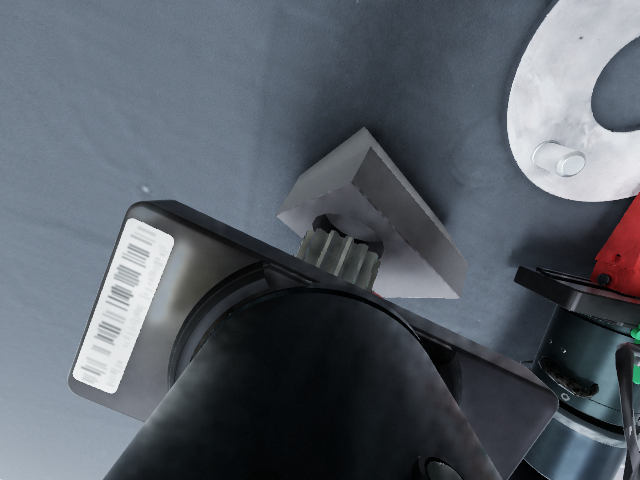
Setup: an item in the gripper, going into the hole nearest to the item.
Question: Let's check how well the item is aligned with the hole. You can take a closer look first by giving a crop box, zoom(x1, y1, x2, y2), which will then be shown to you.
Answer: zoom(270, 160, 430, 320)
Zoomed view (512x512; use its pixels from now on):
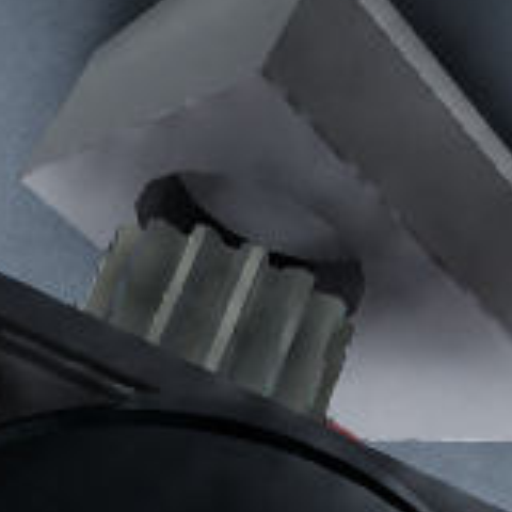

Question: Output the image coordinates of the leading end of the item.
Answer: (230,286)

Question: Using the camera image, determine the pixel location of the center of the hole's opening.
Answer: (246,254)

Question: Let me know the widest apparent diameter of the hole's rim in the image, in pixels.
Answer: 248 px

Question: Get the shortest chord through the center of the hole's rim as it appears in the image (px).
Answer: 124 px

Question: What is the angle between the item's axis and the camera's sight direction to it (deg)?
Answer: 69.6 degrees

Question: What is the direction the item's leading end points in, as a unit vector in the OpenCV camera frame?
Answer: [0.38, -0.85, 0.35]

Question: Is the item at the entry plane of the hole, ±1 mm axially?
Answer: no

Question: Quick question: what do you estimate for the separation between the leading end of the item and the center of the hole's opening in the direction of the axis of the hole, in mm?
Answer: 9.7 mm

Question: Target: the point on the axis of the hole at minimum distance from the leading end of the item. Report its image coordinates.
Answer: (225,299)

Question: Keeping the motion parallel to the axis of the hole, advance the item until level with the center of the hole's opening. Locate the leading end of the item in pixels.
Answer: (252,241)

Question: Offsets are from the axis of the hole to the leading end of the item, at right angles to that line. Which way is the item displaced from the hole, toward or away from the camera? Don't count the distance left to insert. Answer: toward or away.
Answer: toward

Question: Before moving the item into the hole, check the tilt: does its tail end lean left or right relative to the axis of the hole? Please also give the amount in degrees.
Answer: right, 3.2 degrees

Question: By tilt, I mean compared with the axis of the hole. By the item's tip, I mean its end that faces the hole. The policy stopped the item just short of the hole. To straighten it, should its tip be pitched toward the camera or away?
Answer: Its tip should be pitched away from the camera.

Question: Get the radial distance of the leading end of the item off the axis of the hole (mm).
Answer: 5.0 mm
